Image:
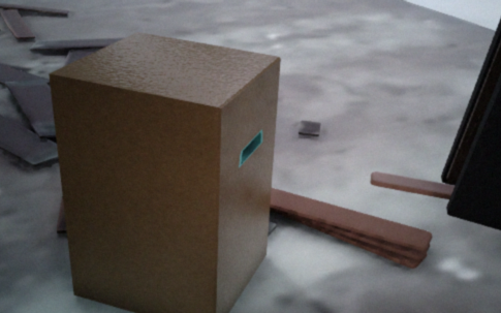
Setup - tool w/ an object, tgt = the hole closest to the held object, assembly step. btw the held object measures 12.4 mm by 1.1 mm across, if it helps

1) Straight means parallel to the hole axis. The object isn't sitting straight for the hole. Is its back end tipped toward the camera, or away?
Away
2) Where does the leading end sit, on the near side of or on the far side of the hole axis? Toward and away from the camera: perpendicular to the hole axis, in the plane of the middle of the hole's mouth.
far side
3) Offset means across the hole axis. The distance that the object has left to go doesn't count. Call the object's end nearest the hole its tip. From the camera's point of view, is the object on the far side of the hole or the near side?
The far side
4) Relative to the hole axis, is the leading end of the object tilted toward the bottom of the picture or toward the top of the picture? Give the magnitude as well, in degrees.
1.6° down
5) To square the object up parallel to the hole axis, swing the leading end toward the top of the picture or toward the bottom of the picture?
up
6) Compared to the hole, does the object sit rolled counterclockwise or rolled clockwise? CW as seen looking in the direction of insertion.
clockwise
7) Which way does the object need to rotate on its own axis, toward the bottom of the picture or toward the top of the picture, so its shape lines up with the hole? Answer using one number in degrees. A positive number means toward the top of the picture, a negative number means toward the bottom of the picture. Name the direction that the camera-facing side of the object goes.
-12.7
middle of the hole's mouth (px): [251, 147]
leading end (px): [370, 176]
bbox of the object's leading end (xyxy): [370, 170, 371, 184]
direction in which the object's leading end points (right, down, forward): [-0.98, -0.19, 0.08]
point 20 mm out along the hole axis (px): [324, 162]
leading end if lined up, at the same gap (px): [368, 172]
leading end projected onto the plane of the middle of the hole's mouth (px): [258, 152]
